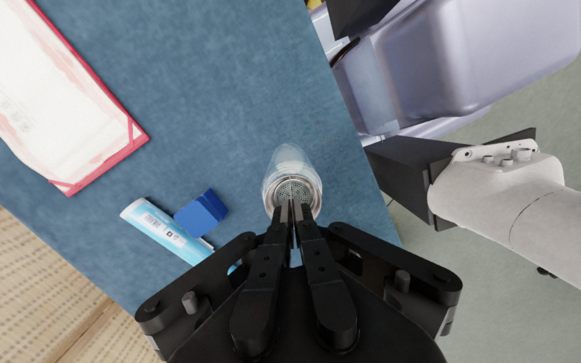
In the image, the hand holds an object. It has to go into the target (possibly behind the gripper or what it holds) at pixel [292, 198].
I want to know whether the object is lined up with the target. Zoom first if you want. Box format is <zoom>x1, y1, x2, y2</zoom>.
<zoom>250, 140, 350, 240</zoom>
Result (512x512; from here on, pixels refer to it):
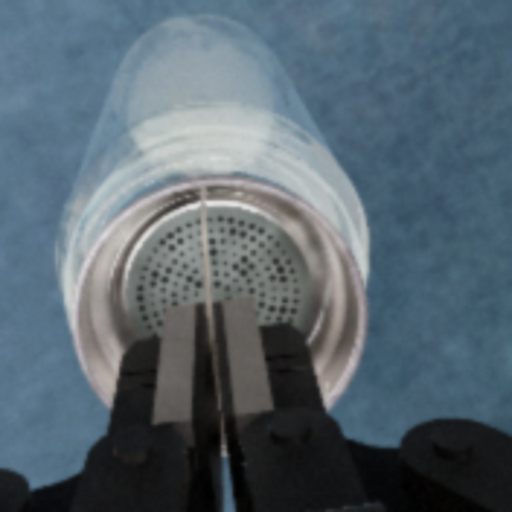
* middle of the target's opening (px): (216, 299)
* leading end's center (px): (218, 294)
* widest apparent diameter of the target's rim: 268 px
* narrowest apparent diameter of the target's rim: 245 px
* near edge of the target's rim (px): (203, 170)
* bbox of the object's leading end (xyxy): [104, 183, 332, 399]
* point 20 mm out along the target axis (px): (220, 345)
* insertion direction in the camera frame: [-0.03, -0.32, 0.95]
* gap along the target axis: 4.4 mm
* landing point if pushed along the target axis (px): (217, 285)
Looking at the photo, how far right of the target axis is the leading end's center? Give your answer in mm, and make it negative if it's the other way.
+0.5
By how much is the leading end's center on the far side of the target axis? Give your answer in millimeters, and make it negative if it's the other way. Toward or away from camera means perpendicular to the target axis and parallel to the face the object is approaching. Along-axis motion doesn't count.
-3.0
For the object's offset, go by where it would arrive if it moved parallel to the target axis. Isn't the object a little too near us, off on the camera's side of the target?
Yes
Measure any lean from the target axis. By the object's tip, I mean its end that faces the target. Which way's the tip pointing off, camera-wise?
Away from the camera.
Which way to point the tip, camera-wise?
Toward the camera.
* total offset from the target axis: 3.0 mm
